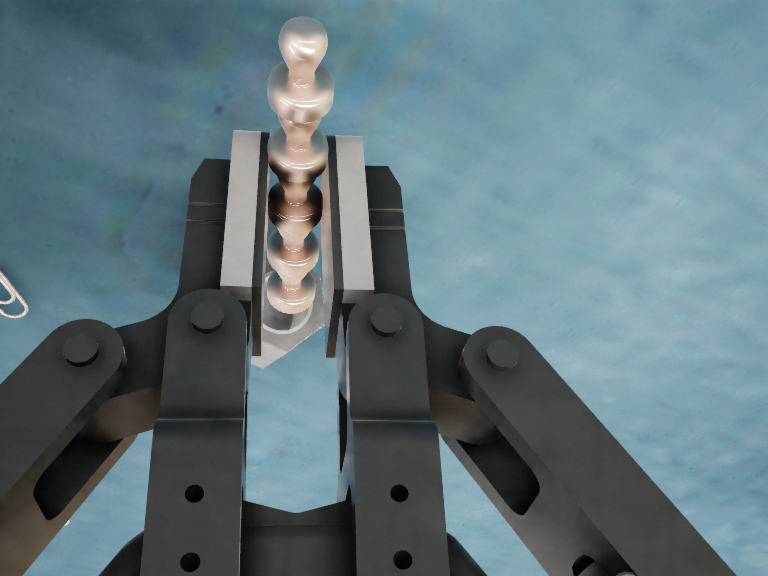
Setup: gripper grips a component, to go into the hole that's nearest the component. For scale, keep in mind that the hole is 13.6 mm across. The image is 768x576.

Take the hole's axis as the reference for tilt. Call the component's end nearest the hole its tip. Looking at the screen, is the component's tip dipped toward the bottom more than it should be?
Yes
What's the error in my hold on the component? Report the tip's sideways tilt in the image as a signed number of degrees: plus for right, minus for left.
12°
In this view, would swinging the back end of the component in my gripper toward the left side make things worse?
Yes
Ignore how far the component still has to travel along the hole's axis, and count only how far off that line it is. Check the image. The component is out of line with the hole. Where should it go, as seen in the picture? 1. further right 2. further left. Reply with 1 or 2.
2
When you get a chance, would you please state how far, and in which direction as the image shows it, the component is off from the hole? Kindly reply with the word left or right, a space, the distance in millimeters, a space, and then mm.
right 1 mm
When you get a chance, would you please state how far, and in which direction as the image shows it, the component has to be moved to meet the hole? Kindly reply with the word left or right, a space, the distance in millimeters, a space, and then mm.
left 1 mm
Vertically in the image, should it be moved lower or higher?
Lower
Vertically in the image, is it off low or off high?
High
